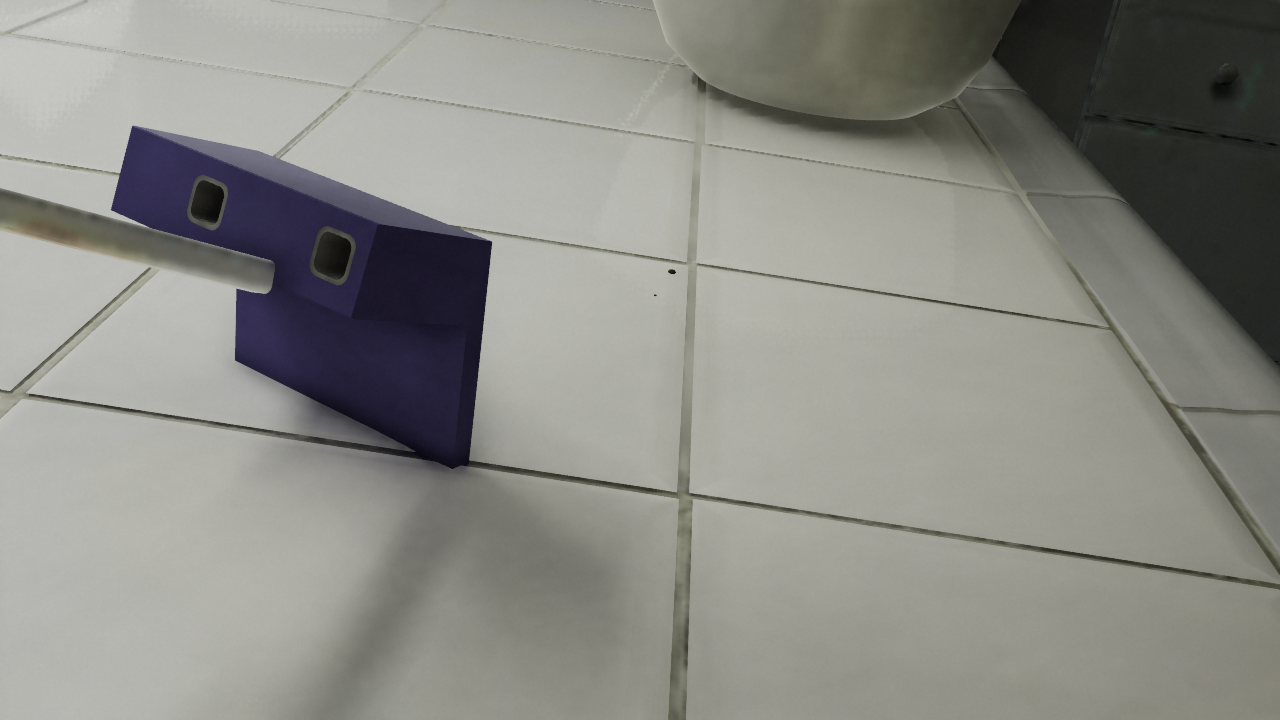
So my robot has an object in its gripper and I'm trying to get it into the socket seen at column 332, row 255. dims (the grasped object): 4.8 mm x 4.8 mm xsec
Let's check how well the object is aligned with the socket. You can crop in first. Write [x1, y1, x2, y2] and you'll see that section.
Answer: [130, 130, 440, 440]
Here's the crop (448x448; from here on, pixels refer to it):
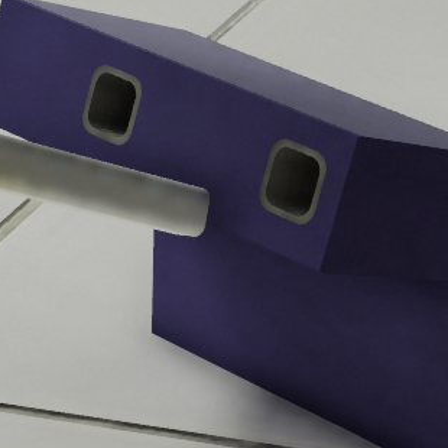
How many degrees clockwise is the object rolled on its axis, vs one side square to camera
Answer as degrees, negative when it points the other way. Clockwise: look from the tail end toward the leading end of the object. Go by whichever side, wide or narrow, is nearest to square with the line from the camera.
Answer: -6
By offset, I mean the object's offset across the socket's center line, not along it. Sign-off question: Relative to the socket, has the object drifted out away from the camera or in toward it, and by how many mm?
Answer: Out away from the camera, 10.5 mm
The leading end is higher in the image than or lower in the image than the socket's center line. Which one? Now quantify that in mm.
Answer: 3.9 mm lower
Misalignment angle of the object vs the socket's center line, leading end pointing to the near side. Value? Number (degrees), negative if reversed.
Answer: -2
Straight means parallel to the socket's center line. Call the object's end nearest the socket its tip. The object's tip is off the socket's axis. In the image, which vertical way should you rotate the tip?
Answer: Up
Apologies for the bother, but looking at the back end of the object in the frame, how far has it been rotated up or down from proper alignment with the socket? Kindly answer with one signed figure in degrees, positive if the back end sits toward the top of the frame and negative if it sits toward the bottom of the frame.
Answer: +7°
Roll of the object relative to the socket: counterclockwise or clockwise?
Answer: Counterclockwise
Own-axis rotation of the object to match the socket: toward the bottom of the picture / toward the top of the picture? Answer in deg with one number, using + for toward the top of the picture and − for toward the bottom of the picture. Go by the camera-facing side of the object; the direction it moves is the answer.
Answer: -13
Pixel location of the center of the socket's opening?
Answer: x=292, y=181
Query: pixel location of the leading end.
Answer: x=188, y=211
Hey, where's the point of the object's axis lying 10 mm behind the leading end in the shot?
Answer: x=114, y=192
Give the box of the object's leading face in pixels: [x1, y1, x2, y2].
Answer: [166, 185, 211, 237]
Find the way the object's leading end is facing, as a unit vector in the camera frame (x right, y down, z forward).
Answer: [0.44, 0.12, 0.89]
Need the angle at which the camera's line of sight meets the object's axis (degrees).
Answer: 43
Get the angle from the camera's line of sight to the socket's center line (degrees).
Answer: 42
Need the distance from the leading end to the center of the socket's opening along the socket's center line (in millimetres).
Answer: 2.7
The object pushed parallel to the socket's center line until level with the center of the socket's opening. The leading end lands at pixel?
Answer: x=208, y=213
